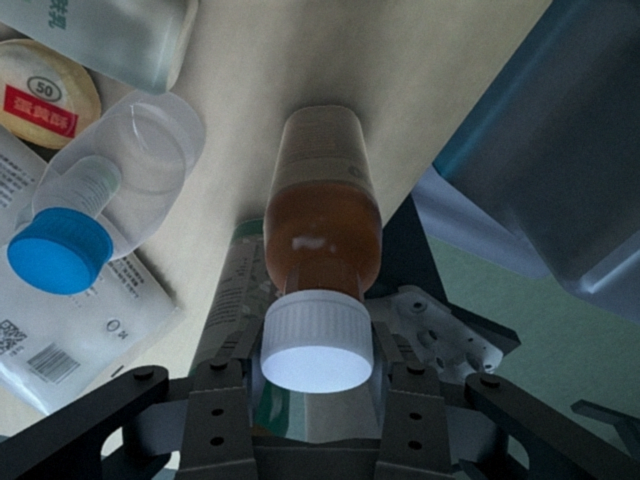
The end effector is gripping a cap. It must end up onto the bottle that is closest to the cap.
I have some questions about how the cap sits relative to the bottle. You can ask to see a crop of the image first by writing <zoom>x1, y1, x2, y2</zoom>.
<zoom>230, 240, 390, 400</zoom>
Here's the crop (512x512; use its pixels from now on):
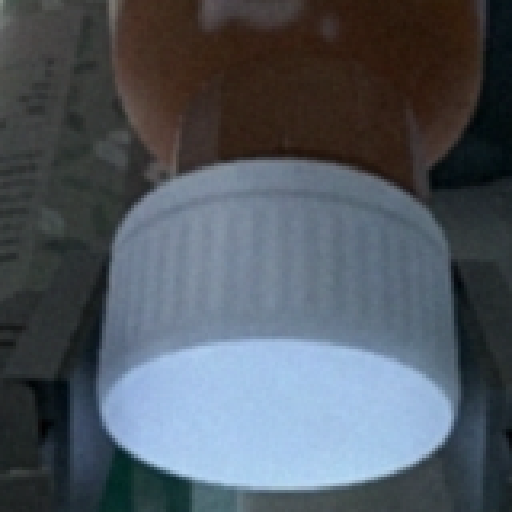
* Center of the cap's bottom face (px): (280,249)
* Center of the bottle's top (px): (298,244)
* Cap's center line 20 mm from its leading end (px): (277,414)
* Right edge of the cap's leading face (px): (446,251)
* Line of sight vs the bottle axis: 49°
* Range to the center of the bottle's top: 15.7 cm
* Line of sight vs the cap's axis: 59°
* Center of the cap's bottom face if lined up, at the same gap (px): (298,280)
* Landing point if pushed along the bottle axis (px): (281,213)

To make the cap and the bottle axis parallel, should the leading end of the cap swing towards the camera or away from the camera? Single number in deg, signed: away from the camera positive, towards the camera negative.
10

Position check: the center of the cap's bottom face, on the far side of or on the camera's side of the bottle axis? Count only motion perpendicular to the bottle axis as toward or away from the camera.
Camera's side

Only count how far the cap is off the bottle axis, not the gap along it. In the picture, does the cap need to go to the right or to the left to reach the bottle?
It needs to go to the right.

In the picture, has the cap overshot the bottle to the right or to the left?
It has overshot to the left.

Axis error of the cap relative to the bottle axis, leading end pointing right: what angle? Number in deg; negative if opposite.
0
